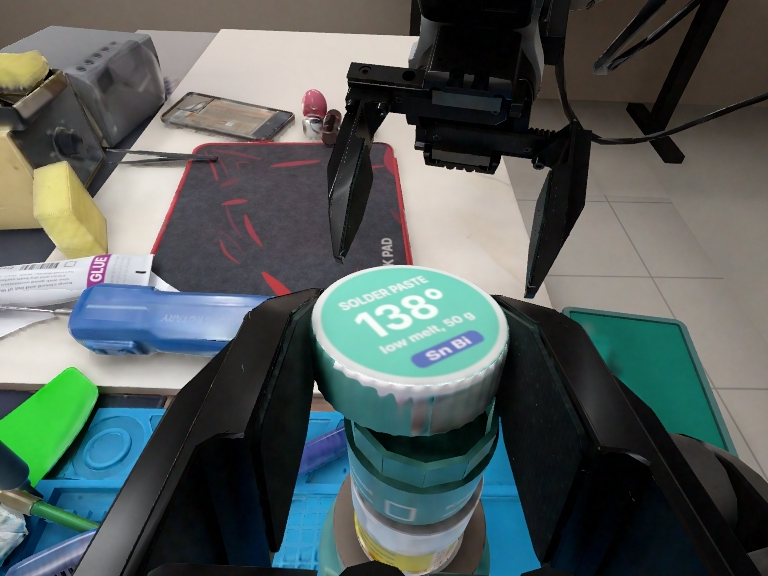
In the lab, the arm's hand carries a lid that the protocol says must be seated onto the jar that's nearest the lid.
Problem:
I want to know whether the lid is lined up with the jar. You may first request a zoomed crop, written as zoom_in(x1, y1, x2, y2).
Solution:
zoom_in(180, 186, 570, 576)
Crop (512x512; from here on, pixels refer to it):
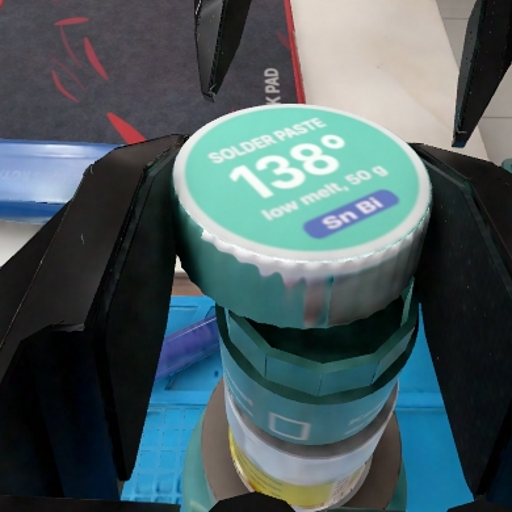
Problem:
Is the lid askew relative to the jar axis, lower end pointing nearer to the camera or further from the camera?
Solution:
Nearer
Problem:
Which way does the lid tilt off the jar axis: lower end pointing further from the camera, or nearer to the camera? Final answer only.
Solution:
Nearer
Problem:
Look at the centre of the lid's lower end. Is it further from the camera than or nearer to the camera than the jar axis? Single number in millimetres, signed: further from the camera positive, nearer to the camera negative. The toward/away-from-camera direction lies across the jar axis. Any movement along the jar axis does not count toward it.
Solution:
2.8
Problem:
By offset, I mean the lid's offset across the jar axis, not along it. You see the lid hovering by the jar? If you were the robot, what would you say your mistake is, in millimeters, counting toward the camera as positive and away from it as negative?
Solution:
-2.8 mm
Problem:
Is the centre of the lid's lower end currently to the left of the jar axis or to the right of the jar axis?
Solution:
Left
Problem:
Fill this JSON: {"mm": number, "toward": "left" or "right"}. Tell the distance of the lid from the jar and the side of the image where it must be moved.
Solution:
{"mm": 4.8, "toward": "right"}
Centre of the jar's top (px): (321, 272)
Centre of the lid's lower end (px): (296, 230)
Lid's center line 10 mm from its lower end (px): (300, 180)
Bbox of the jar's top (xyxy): [219, 192, 422, 373]
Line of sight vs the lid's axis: 47°
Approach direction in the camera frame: [-0.02, 0.69, 0.72]
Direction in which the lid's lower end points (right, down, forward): [-0.04, 0.83, 0.56]
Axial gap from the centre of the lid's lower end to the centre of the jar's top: 6.6 mm
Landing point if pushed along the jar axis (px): (294, 253)
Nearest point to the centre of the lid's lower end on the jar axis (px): (325, 249)
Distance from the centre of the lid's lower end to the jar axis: 5.5 mm
